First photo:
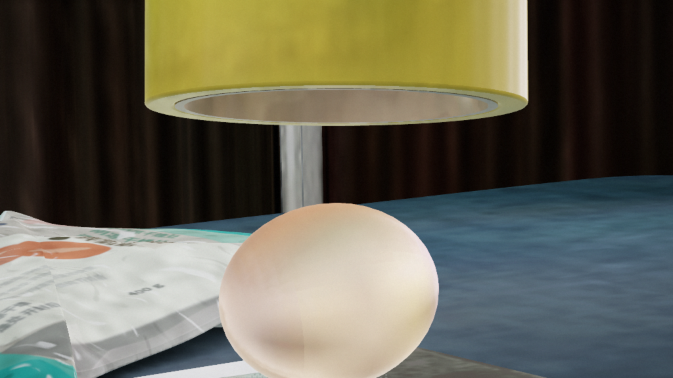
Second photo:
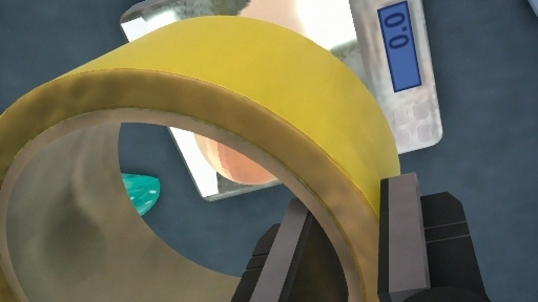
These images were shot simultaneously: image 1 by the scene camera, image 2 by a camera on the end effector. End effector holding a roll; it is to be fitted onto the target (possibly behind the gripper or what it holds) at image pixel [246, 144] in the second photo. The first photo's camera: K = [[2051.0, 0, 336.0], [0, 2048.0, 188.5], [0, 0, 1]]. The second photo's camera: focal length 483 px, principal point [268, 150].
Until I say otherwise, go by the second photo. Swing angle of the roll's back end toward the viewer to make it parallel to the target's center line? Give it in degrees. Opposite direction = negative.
-2.4
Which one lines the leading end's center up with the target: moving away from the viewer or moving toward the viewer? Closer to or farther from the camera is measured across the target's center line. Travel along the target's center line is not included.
away
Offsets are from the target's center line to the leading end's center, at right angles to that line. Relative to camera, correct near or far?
Far
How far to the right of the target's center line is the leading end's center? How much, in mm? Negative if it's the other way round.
-1.4
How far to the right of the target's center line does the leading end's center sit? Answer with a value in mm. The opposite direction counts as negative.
-1.4
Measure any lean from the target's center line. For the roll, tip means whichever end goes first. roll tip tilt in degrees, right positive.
10.5
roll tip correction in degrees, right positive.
-10.5
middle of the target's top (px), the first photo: [330, 205]
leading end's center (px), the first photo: [336, 107]
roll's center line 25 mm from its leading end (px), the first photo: [336, 14]
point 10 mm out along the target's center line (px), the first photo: [329, 168]
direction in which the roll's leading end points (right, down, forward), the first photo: [0.00, 1.00, -0.07]
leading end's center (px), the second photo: [234, 177]
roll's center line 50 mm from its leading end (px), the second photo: [171, 282]
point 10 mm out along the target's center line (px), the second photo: [243, 158]
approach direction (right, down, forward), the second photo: [0.06, -0.51, 0.86]
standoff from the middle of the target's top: 26.2 mm
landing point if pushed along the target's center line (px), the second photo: [243, 137]
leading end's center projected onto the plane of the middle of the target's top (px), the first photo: [339, 204]
